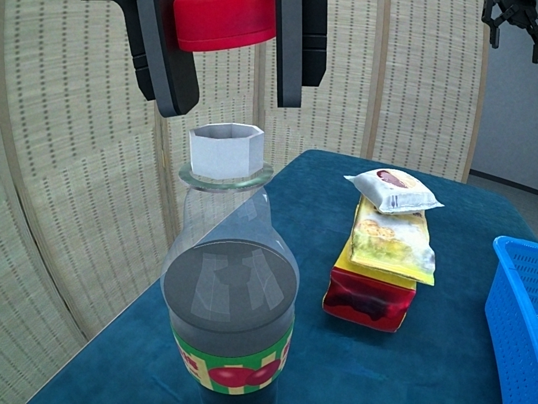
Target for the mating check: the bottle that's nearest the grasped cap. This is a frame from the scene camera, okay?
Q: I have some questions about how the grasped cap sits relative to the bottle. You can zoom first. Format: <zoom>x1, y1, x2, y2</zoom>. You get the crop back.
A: <zoom>100, 0, 340, 240</zoom>
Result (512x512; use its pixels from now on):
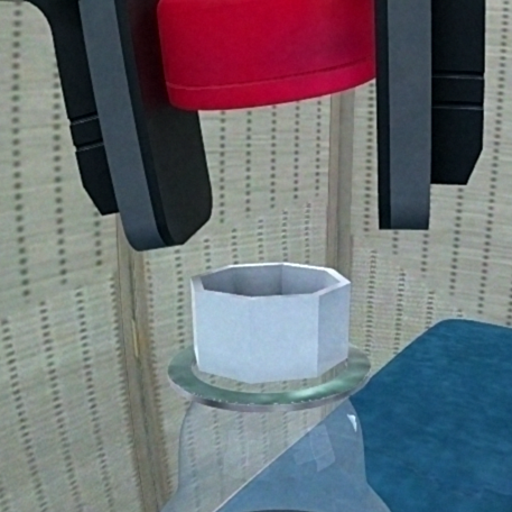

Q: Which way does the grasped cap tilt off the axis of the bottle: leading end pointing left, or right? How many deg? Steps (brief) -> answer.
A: Leading end at (275, 79)
10 mm back along its center line: (266, 14)
If it were straight, that would be at (278, 14)
The difference has a component of 11.4 px left
At about 7.12 px/mm, that's 11.4 / 7.12 = 1.6 mm
Its rear end leans asin(1.6 / 10) = 9° that way, so its leading end points right
Final answer: right, 9°

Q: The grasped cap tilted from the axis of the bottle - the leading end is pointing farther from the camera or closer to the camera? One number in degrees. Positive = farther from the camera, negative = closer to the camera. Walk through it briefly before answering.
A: If it were straight, the grasped cap would be seen about 96° from end-on
It's seen about 78° from end-on
Its rear end leans 96 - 78 = 18° closer to the camera, so its leading end points farther from the camera
Final answer: 18

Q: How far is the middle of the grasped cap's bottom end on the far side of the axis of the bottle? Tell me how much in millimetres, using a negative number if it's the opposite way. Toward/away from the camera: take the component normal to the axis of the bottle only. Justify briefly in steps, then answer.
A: Leading end at (275, 79), bottle at (268, 278)
Gap along the axis ≈ 30.5 mm
Pushed straight on, it lands at (271, 278)
Its miss has a component of 0.4 px closer to the camera
Scale that way ≈ 1.47 px/mm
Offset = 0.4 / 1.47 = 0.3 mm
Final answer: -0.3
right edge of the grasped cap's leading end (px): (381, 67)
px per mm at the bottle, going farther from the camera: 1.5
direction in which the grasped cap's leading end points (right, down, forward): [0.07, 0.68, 0.73]
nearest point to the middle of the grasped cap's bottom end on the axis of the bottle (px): (272, 79)
